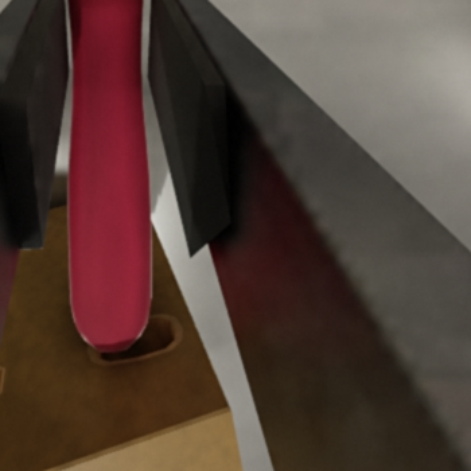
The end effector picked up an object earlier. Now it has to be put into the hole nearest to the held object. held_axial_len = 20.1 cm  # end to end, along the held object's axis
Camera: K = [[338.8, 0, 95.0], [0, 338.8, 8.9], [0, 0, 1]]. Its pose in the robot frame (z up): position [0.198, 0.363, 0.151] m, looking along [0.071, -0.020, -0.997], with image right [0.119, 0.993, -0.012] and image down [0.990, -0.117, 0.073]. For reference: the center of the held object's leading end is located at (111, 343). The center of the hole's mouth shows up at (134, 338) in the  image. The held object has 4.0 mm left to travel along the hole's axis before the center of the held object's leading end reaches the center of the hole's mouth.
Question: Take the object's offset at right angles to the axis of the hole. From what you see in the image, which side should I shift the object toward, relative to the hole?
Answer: The right

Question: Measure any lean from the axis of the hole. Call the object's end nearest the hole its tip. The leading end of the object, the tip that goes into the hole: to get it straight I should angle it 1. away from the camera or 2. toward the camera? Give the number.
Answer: 2

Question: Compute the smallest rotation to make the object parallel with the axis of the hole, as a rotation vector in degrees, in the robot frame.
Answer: [0, -5, 11]

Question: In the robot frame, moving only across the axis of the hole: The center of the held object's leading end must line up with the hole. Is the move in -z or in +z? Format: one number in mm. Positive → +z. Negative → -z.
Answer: -4

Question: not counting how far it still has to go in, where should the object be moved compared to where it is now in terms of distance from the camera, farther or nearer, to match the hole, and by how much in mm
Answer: farther, 3 mm

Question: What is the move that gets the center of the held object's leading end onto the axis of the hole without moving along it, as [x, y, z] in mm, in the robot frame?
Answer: [-0.5, 5.6, -3.8]

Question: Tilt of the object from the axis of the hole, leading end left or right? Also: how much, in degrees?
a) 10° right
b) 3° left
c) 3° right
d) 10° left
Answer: d

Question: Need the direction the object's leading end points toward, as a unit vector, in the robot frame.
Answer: [0.99, -0.10, -0.08]
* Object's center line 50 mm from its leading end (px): (109, 164)
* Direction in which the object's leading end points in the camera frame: [0.02, 0.99, 0.15]
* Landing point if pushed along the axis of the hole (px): (115, 357)
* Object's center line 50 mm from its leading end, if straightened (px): (72, 158)
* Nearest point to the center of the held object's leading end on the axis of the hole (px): (131, 324)
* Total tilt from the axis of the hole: 12°
